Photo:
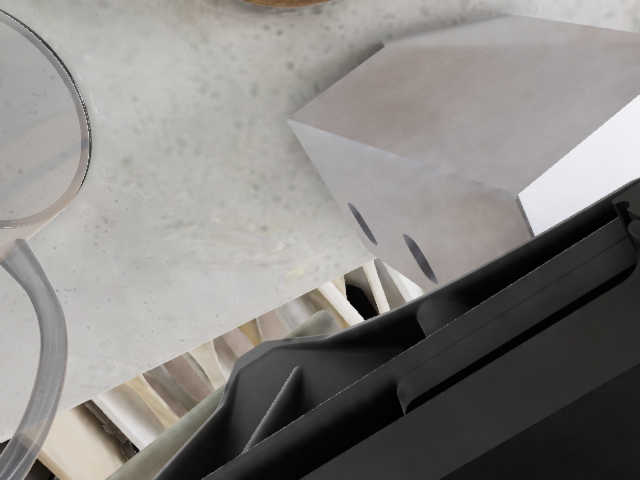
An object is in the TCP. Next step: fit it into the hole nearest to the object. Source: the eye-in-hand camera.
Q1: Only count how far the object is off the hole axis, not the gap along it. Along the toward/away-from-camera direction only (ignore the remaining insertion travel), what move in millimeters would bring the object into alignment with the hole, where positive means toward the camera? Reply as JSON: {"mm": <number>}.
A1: {"mm": -6.9}

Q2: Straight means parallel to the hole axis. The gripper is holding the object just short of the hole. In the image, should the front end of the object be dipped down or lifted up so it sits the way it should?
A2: up

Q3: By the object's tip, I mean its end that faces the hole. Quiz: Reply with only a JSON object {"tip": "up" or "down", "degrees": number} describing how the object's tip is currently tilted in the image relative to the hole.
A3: {"tip": "down", "degrees": 1.7}

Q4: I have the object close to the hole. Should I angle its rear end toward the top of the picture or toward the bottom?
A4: Bottom
